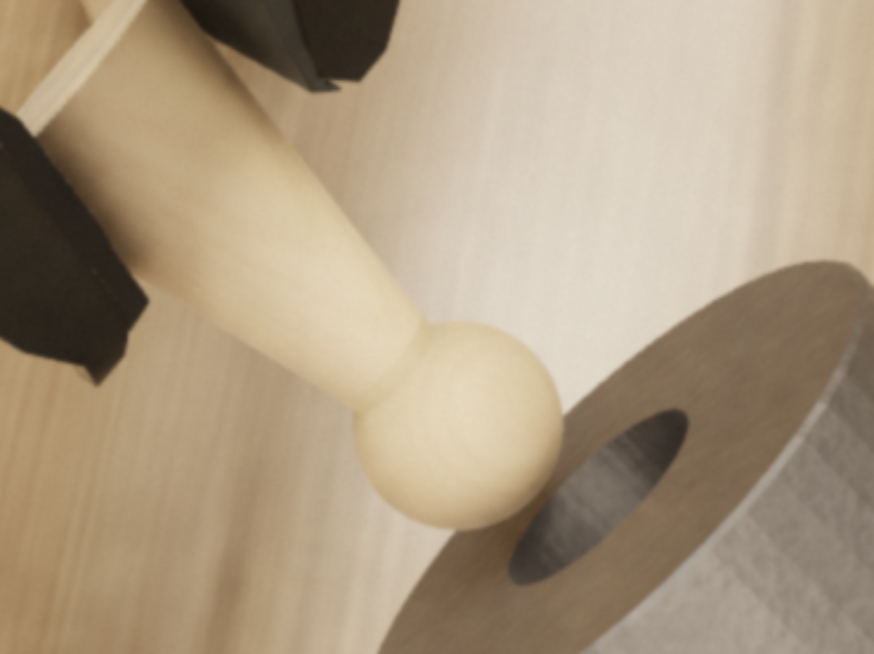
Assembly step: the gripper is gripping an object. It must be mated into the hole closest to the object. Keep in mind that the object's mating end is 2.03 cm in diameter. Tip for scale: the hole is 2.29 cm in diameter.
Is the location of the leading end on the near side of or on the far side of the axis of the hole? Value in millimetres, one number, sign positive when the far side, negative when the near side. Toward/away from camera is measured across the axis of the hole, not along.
7
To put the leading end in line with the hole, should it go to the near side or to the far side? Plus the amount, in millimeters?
near side, 7 mm
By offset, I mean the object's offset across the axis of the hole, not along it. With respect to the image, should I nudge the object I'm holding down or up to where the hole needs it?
up
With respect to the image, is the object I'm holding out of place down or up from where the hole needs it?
down
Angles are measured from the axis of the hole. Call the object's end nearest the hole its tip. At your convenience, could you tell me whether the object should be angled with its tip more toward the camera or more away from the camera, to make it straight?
Toward
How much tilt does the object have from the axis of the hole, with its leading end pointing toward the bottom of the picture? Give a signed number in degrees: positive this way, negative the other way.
-3
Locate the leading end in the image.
[530, 491]
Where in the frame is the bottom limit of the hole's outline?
[510, 581]
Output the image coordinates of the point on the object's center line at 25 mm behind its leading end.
[347, 327]
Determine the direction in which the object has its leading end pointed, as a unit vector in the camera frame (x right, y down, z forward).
[0.74, 0.61, 0.29]
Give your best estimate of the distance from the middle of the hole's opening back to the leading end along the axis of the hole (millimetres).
3 mm
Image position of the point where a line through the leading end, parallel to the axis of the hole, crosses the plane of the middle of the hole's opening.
[551, 511]
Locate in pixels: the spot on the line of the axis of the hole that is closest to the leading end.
[575, 475]
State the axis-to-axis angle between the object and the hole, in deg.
7 degrees
